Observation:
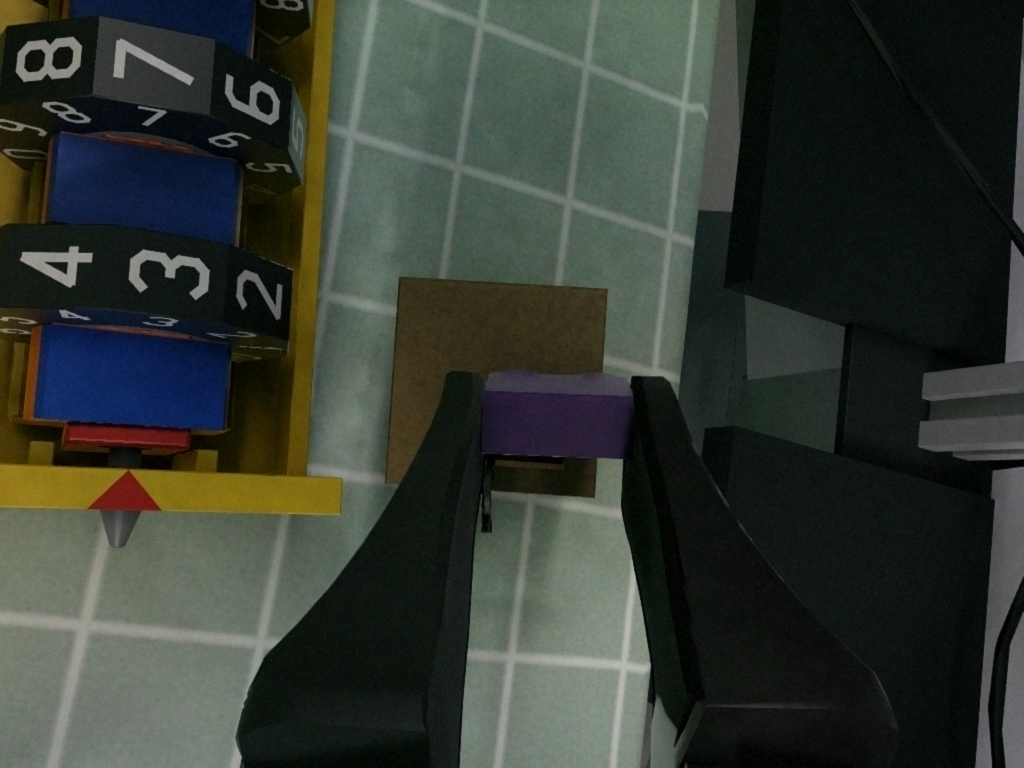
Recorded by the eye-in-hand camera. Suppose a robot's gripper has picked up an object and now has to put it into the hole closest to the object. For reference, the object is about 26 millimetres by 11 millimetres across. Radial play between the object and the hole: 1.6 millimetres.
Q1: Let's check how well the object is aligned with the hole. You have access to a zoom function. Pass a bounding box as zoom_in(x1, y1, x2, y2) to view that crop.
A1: zoom_in(410, 150, 820, 560)
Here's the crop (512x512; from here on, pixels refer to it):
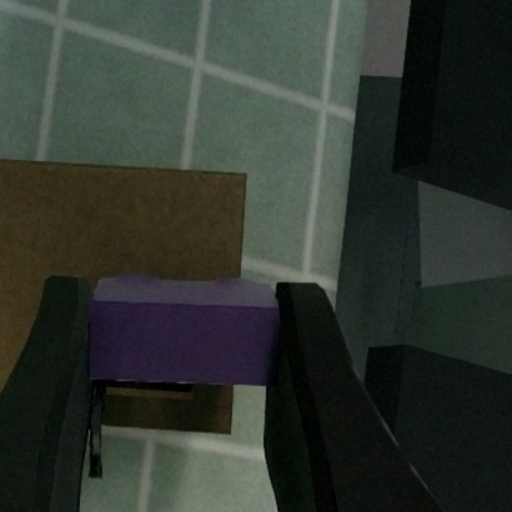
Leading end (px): (184, 286)
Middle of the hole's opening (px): (116, 356)
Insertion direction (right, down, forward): [0.04, 0.04, 1.00]
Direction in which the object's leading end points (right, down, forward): [0.05, -0.17, 0.98]
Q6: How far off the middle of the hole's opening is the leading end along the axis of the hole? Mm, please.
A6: Hard to tell from nearly end-on: probably 5 to 27 mm. A look from the side would help.
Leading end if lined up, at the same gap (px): (113, 357)
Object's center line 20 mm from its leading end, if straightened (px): (185, 281)
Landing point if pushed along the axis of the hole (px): (184, 289)
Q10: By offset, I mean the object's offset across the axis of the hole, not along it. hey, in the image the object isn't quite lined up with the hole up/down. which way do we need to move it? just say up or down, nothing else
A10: down
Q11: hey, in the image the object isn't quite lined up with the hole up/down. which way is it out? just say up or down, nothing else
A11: up
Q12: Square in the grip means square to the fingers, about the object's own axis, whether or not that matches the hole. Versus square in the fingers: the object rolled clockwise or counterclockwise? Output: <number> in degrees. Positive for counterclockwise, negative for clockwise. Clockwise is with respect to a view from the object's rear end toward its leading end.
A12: -1
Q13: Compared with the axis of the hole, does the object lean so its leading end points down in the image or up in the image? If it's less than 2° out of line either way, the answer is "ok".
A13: Up
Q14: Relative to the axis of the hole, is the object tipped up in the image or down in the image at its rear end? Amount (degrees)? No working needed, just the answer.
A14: 12° down
